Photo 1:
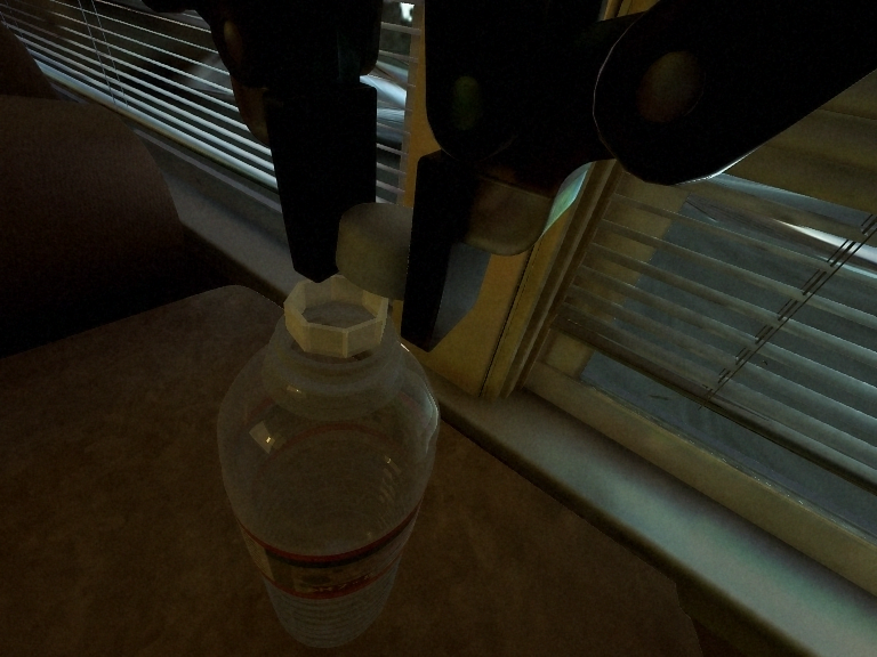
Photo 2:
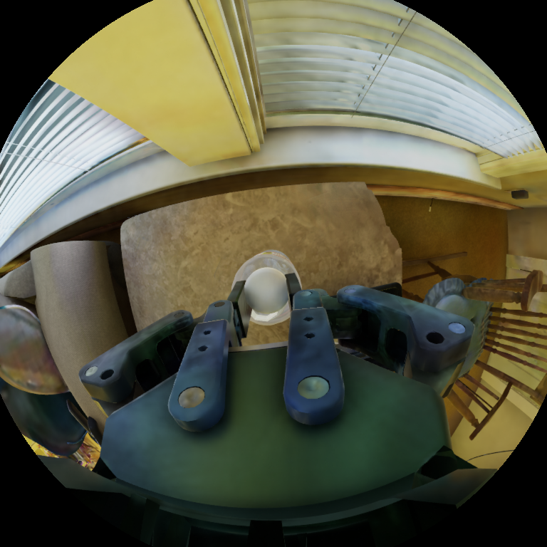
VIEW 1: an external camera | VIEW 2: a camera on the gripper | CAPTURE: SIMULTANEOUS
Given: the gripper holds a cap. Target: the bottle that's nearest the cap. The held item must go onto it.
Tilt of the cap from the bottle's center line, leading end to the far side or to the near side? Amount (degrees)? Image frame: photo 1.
Near side, 2°

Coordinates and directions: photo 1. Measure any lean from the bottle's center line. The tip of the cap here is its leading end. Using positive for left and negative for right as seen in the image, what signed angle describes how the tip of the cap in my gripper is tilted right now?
4°

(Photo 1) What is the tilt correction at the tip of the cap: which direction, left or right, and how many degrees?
Right, 4°

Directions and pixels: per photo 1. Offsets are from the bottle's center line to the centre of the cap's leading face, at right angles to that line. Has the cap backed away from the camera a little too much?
Yes

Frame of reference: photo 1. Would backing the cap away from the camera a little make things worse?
Yes

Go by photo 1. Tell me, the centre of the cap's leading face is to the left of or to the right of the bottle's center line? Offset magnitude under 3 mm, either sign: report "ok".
Right

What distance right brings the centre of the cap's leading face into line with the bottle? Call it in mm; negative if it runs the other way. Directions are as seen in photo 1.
-12.6
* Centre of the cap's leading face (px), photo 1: (397, 268)
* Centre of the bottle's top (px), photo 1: (338, 300)
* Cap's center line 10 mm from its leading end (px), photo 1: (405, 228)
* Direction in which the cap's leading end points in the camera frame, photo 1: [-0.25, 0.78, 0.58]
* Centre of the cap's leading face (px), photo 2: (267, 289)
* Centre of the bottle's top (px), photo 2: (262, 306)
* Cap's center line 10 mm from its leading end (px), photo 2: (266, 292)
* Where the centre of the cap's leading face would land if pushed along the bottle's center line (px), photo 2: (267, 287)
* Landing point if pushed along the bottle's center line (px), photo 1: (394, 289)

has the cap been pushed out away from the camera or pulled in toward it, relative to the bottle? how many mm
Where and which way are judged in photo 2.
pulled in toward the camera, 14.2 mm

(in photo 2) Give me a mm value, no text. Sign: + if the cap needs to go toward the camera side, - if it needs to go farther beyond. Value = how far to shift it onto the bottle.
-14.2
